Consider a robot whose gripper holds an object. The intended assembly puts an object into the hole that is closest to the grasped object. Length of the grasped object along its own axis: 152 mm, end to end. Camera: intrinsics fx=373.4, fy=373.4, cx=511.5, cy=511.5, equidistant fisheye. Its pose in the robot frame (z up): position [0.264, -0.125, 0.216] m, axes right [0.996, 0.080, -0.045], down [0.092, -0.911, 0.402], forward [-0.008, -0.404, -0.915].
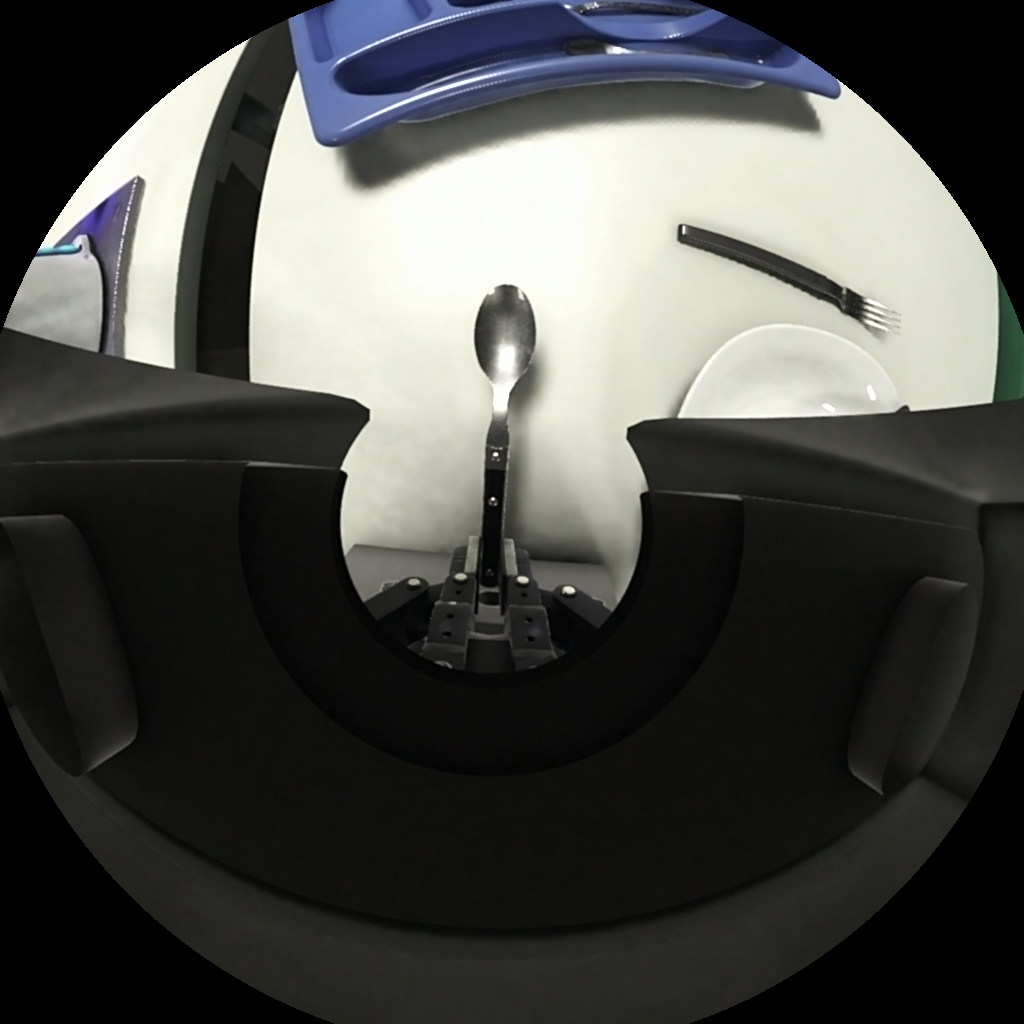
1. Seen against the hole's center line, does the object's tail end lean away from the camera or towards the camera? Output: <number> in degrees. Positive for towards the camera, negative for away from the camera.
0

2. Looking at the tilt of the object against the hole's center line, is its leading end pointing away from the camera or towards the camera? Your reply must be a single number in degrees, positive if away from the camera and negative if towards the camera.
0

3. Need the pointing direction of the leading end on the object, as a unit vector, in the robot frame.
[0.01, -1.00, 0.00]

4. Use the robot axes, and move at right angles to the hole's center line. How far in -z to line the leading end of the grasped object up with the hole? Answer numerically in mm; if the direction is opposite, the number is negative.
2.4

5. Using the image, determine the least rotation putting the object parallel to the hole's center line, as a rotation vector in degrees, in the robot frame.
[0, 0, 0]

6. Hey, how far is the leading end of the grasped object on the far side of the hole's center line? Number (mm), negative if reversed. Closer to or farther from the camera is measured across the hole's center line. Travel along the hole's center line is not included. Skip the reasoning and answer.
-2.3

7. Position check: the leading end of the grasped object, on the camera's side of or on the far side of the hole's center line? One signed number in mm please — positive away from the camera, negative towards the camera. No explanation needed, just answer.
-2.3

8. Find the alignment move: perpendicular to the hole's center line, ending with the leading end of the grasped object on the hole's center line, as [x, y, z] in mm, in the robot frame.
[1.6, 0.0, -2.4]

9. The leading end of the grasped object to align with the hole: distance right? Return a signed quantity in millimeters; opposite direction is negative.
1.8
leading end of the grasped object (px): (489, 587)
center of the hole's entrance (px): (491, 598)
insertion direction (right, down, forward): [-0.07, 0.91, 0.40]
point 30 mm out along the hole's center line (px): (494, 553)
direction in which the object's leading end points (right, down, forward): [-0.07, 0.91, 0.40]
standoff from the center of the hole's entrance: 9.5 mm
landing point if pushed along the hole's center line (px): (488, 600)
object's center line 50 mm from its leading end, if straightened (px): (493, 502)
